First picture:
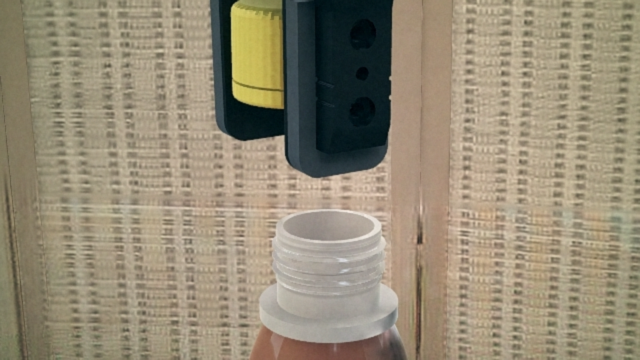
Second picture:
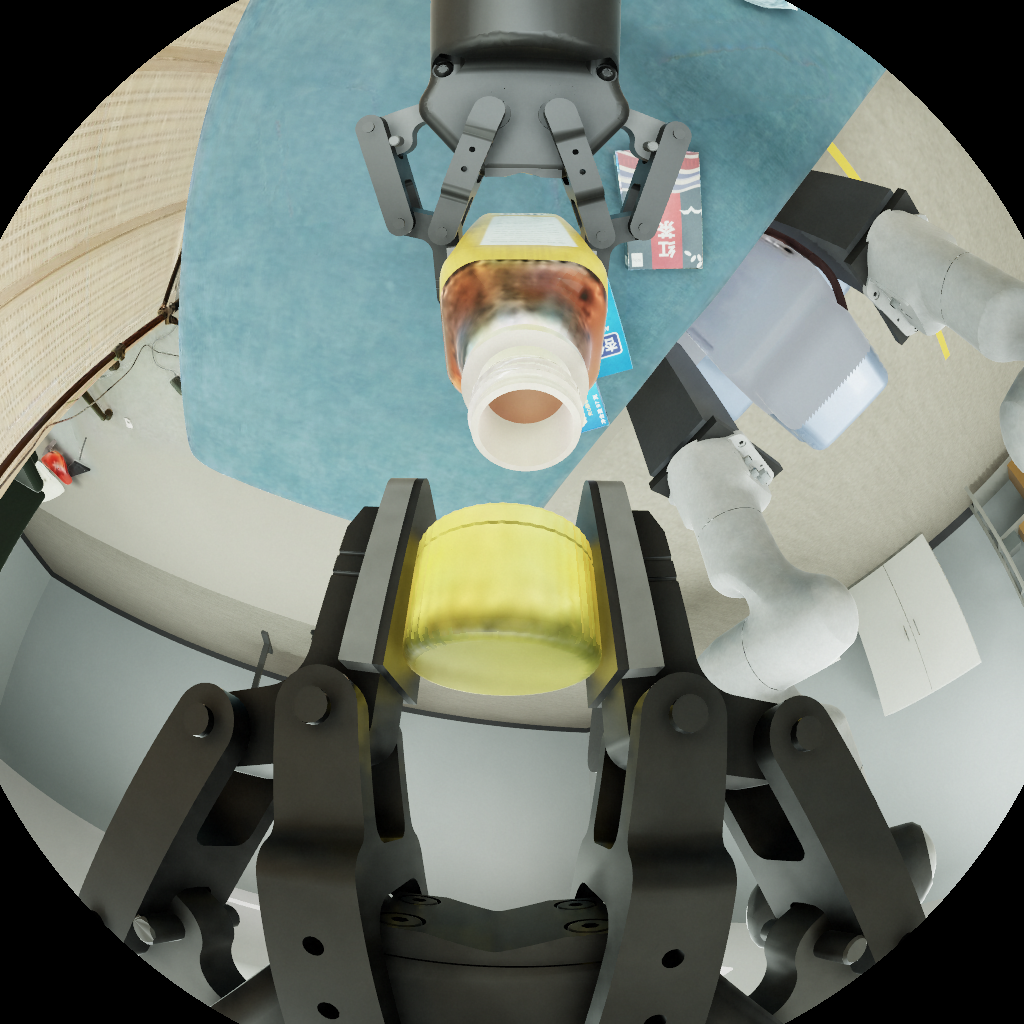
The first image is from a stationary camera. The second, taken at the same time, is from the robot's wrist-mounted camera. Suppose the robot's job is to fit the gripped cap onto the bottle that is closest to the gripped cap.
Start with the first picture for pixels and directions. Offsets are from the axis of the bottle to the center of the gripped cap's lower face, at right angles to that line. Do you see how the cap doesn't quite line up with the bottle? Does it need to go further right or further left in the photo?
It needs to go further right.
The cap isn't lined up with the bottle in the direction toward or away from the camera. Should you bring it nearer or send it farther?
Nearer
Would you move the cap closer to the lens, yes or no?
Yes
